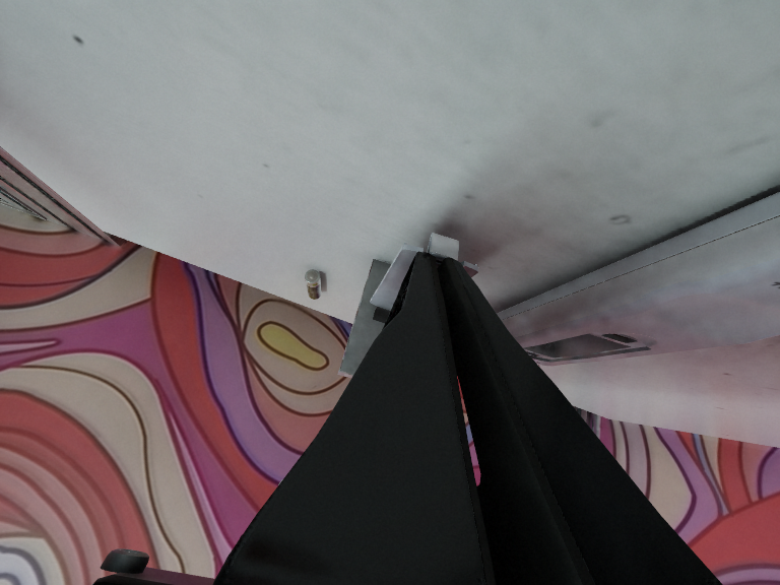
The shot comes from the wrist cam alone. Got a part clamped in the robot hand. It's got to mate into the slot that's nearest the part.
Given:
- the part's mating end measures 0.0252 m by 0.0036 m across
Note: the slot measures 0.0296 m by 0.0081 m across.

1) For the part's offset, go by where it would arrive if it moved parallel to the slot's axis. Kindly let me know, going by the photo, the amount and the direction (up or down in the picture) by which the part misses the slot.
Up, 4.3 mm
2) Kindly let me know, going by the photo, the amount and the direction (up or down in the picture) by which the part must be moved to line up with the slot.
Down, 4.3 mm
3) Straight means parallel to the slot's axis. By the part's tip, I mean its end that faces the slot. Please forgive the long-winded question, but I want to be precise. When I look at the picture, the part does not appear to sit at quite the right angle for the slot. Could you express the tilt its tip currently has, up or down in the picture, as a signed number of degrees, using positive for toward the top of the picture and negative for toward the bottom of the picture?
-2°
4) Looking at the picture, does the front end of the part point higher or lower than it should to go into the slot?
lower
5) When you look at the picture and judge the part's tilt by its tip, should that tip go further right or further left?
The tip should go further right.
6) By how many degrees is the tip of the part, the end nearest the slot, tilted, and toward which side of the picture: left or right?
3° to the left
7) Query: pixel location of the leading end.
(393, 309)
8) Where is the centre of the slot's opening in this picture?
(401, 320)
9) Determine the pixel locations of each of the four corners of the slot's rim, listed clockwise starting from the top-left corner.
(376, 305), (430, 321), (427, 336), (372, 320)
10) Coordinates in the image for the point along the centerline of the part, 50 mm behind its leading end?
(429, 270)
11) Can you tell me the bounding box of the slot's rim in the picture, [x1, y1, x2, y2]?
[372, 305, 430, 336]
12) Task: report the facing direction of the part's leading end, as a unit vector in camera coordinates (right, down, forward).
[-0.23, 0.31, 0.92]
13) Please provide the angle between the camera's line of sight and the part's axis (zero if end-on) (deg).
21°
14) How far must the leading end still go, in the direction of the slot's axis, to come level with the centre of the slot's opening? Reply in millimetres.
6.4 mm
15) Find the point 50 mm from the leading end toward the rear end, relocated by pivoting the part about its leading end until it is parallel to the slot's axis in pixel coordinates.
(422, 274)
